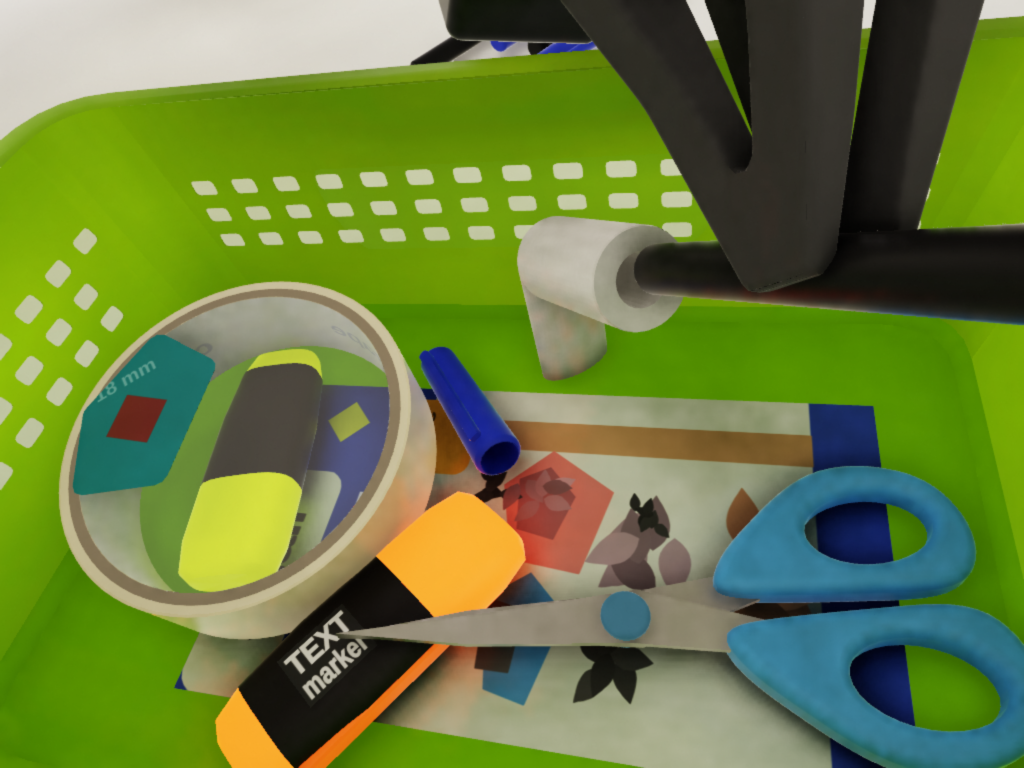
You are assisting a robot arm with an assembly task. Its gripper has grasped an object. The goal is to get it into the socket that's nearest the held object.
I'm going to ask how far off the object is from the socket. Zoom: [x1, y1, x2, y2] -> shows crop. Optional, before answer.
[590, 160, 760, 330]
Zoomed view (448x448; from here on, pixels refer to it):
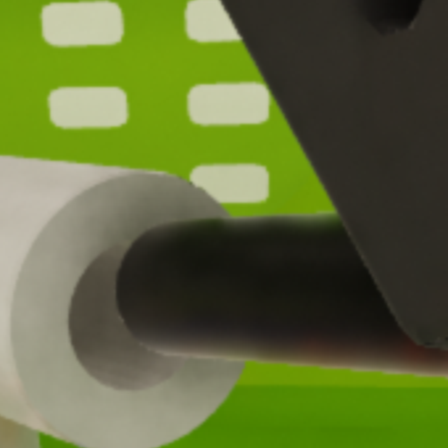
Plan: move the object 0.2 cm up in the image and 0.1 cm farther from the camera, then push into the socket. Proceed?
No. That move goes the wrong way. Swing the object's back end 5.1° down in the image and 2.9° farther from the camera, pivoting on its leading end. Move the object 0.2 cm down in the image and 0.1 cm farther from the camera. Then push it straight in.
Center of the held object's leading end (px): [170, 288]
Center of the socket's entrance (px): [137, 315]
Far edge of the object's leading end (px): [228, 300]
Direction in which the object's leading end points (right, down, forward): [-0.29, -0.15, 0.94]
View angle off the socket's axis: 29.4°
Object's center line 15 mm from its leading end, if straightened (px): [287, 312]
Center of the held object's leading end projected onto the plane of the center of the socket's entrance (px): [136, 280]
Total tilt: 5.8°
